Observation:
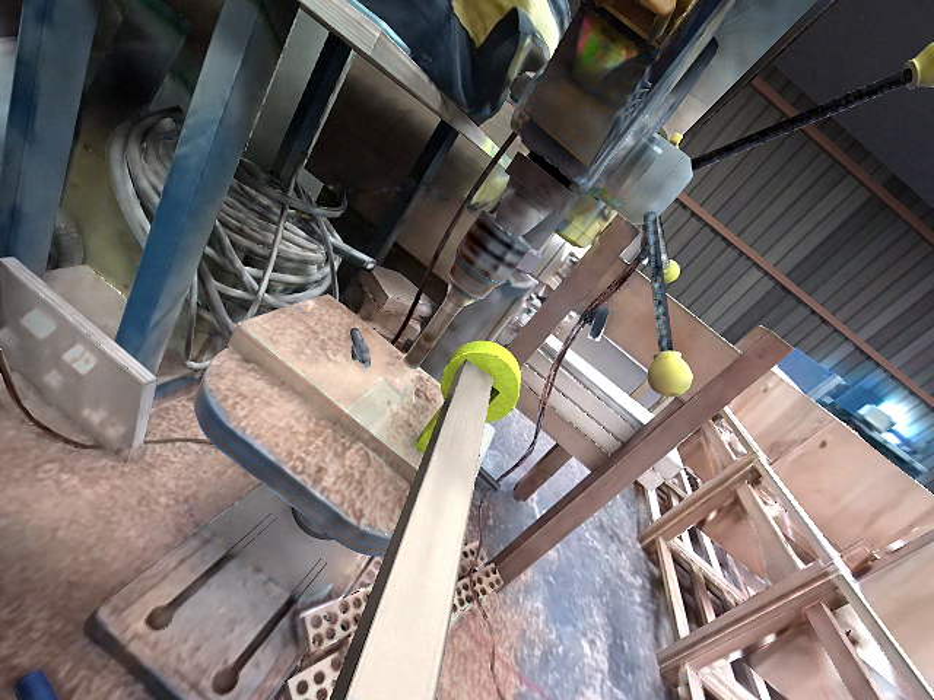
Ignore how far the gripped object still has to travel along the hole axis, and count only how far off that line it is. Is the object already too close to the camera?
Yes

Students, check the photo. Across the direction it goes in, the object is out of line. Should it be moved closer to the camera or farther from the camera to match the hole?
Farther

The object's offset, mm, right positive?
-7.2 mm

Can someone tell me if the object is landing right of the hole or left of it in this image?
It's landing left of it.
